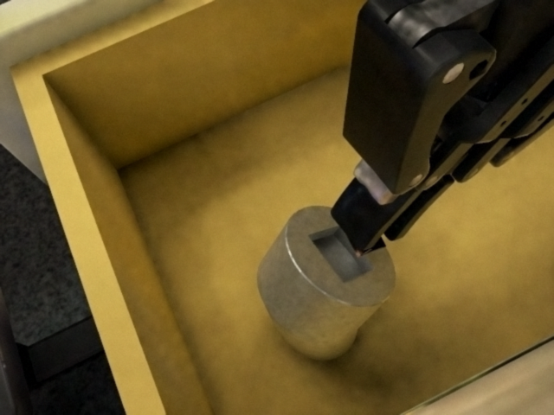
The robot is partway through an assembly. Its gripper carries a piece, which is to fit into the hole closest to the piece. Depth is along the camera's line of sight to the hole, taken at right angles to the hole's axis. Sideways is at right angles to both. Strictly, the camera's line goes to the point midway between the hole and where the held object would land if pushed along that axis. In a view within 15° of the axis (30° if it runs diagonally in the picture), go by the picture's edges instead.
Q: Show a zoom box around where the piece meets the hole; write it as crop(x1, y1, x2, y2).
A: crop(280, 180, 420, 320)
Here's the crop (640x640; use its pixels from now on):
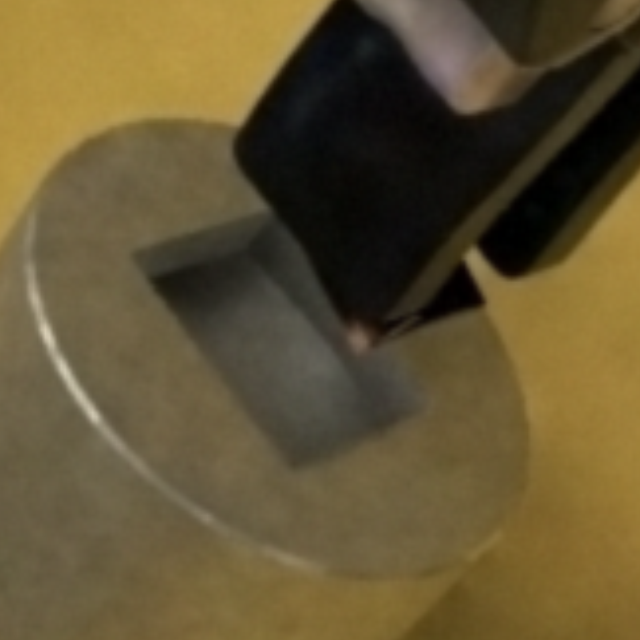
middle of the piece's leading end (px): [365, 236]
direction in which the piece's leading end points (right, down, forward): [-0.49, 0.50, 0.72]
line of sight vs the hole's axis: 51 degrees

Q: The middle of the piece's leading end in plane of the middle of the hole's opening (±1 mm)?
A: no
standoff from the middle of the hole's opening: 1.4 cm
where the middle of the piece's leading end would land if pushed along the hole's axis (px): [290, 328]

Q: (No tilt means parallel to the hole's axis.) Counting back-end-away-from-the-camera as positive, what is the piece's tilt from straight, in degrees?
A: -5 degrees

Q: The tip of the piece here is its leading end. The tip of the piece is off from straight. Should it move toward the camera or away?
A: toward

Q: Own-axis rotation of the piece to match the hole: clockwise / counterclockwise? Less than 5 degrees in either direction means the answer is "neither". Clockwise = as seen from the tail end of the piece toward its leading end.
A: neither

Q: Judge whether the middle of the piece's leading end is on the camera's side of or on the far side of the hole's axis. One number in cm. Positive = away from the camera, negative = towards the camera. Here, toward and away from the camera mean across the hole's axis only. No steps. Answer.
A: +0.1

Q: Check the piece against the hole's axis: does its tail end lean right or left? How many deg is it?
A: right, 10 degrees

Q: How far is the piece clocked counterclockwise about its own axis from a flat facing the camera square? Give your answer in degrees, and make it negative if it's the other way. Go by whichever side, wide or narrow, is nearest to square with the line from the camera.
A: -14
